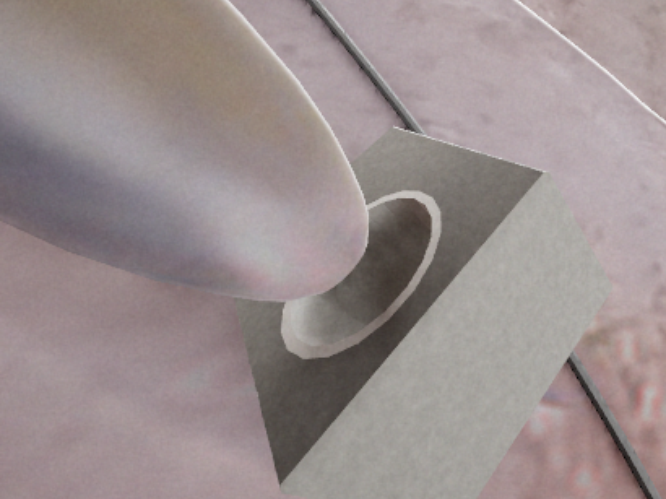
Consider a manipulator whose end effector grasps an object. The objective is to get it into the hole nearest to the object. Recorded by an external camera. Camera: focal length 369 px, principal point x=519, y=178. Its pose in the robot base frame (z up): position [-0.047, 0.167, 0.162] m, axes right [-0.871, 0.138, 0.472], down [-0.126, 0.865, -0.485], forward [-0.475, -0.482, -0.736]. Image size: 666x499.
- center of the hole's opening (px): x=361, y=261
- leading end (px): x=339, y=263
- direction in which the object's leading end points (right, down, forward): [0.50, 0.70, 0.51]
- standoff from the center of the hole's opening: 9 mm
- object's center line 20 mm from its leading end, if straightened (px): x=231, y=184
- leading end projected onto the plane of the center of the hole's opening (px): x=373, y=288
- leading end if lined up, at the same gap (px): x=330, y=236
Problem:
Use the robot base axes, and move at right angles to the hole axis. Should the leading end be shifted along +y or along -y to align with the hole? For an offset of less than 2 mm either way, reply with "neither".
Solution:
-y
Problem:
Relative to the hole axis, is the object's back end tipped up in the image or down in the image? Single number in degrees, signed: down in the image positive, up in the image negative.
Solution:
-1
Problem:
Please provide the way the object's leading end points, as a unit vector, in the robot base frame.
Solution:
[-0.77, 0.43, -0.48]
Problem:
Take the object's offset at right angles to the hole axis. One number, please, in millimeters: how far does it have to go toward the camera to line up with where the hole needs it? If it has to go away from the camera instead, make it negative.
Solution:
-9 mm
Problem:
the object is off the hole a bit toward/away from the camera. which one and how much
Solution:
toward, 9 mm
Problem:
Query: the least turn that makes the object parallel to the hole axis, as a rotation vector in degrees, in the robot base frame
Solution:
[-5, -5, 3]
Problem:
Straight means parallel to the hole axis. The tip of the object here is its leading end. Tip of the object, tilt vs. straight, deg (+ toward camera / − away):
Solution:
7°
